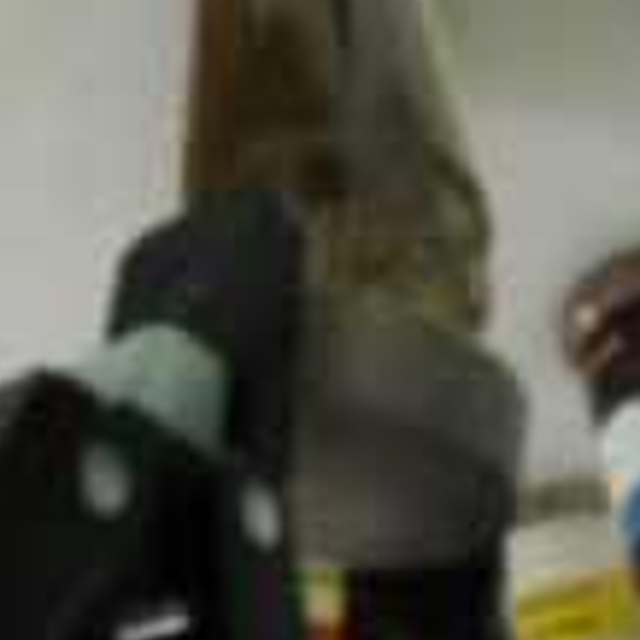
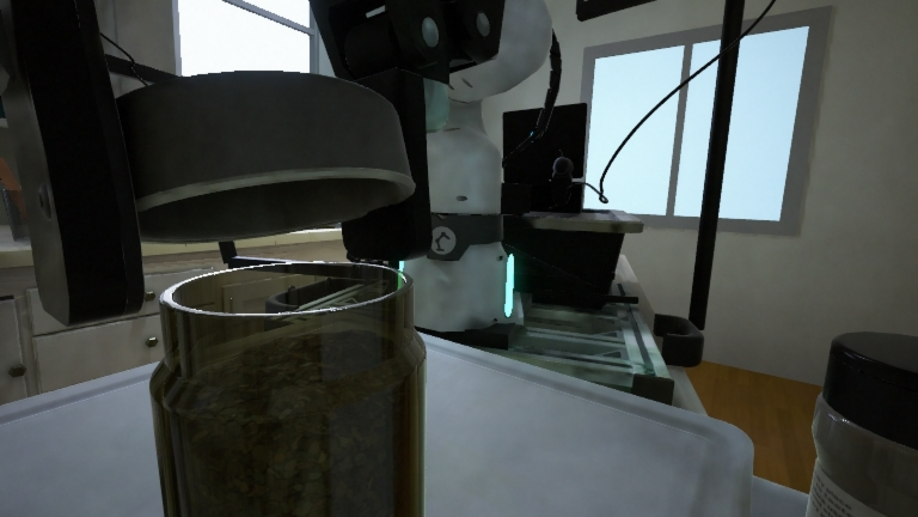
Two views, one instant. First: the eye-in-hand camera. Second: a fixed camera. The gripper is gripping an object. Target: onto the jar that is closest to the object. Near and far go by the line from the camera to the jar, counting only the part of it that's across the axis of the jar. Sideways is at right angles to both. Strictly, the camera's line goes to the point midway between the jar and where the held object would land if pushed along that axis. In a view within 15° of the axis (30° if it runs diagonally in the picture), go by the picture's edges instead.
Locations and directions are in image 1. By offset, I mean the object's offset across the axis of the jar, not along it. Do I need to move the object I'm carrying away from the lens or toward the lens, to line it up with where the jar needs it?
I need to move it toward the lens.

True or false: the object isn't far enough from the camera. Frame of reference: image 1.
False

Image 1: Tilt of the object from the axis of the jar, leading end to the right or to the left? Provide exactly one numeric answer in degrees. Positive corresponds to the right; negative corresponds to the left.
14

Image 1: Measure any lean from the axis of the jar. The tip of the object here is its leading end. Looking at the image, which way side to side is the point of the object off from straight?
Right

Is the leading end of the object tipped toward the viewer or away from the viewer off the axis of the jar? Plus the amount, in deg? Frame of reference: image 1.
toward, 8°
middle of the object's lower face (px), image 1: (346, 397)
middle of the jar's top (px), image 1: (341, 318)
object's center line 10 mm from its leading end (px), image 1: (331, 470)
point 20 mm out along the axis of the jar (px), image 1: (352, 444)
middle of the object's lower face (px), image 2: (281, 216)
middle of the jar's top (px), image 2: (298, 281)
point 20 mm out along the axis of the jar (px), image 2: (292, 161)
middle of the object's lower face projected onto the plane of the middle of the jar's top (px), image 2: (285, 282)
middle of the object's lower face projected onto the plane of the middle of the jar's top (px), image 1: (341, 330)

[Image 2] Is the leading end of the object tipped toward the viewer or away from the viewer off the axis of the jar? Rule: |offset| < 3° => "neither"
toward
